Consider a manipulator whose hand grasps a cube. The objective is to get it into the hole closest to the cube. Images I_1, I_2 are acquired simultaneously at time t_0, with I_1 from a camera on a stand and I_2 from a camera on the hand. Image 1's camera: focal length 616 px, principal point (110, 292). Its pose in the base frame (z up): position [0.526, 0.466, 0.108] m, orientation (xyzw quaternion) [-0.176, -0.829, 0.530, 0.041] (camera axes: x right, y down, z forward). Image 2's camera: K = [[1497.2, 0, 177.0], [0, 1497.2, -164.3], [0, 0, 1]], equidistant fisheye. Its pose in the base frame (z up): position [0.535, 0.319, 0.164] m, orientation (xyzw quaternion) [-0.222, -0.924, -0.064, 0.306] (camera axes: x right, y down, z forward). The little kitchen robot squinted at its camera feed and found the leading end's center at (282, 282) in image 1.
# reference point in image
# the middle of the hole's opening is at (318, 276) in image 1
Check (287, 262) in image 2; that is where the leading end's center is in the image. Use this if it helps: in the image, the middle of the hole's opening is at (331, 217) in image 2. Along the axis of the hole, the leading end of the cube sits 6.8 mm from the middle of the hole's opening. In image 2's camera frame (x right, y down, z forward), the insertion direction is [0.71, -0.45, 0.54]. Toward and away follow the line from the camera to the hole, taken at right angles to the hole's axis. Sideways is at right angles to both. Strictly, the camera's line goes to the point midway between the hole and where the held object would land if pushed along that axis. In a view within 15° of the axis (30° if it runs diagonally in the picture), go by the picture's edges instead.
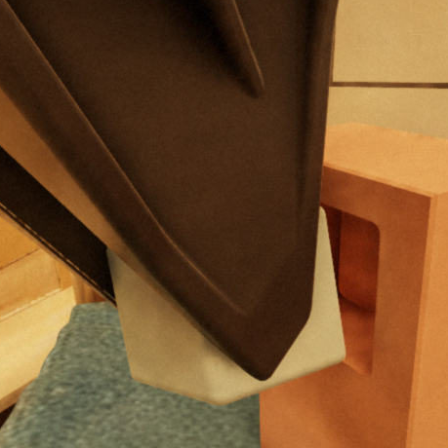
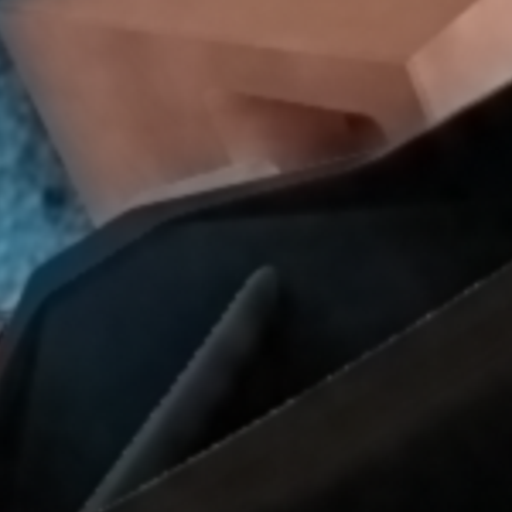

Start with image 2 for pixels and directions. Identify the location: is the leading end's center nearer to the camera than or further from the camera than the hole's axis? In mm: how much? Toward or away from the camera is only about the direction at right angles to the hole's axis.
Nearer, 0.6 mm
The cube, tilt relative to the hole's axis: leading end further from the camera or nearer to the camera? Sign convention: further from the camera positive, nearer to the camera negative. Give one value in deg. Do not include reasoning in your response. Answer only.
0
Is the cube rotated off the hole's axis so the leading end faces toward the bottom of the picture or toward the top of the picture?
Up
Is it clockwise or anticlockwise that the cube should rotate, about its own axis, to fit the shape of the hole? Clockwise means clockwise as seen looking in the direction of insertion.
Clockwise
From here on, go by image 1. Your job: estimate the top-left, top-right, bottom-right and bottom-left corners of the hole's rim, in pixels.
(271, 183), (381, 225), (371, 381), (273, 312)
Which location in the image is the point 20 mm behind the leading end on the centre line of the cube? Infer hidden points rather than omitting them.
(176, 309)
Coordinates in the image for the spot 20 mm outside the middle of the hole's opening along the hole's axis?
(207, 307)
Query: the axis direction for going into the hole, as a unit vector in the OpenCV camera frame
[0.93, -0.25, 0.25]
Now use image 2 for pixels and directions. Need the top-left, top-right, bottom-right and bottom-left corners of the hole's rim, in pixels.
(196, 85), (378, 115), (472, 353), (293, 298)
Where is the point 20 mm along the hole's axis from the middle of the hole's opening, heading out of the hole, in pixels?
(177, 348)
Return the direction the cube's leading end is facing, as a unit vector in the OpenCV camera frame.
[0.58, -0.57, 0.58]
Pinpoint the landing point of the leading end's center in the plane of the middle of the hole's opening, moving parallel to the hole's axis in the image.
(337, 219)
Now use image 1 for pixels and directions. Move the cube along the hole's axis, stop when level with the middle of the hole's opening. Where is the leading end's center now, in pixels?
(318, 272)
